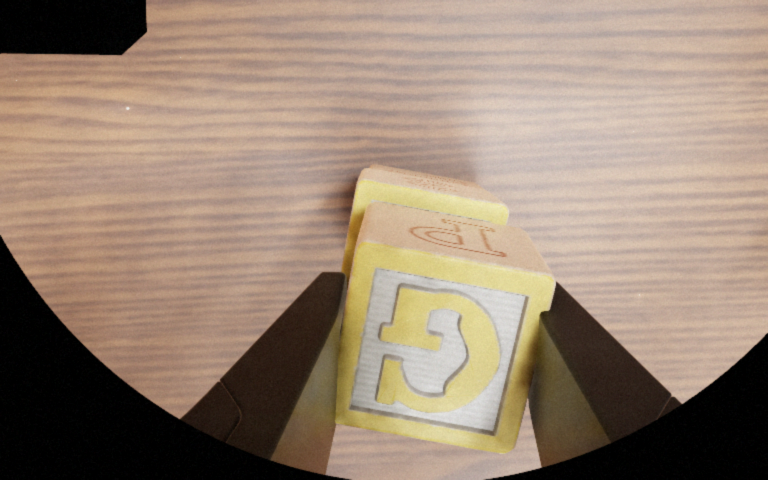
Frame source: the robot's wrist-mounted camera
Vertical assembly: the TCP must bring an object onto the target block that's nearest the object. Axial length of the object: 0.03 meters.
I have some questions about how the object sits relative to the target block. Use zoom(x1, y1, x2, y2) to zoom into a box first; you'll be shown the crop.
zoom(270, 90, 630, 450)
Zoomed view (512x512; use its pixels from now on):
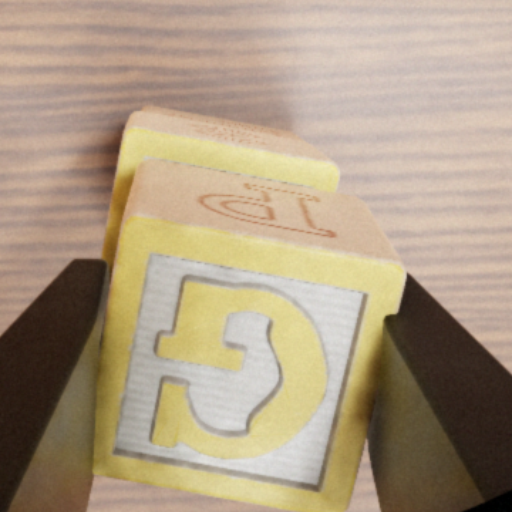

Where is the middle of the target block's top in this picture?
(213, 251)

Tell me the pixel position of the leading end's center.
(230, 285)

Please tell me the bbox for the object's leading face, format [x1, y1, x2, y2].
[100, 155, 367, 408]

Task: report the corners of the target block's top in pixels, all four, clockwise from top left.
(123, 122), (345, 163), (299, 376), (84, 337)

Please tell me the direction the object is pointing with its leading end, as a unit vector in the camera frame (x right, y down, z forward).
[0.03, -0.24, 0.97]

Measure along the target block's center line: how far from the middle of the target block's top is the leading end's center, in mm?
Unclear from nearly end-on: roughly 0 to 9 mm. A look from the side would settle it.

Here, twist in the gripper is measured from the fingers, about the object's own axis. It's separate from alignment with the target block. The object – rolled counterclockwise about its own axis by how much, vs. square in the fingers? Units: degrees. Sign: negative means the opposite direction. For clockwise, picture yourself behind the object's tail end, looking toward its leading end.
-9

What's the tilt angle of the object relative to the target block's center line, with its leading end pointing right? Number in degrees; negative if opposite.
2

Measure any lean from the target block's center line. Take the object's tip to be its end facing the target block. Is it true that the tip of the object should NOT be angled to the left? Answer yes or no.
no

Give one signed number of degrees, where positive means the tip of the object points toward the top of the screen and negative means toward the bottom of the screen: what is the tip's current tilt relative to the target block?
5

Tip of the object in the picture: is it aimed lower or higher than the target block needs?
higher

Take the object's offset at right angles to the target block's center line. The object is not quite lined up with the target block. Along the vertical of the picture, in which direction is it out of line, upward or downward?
Downward

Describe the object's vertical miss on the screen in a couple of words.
Too far down
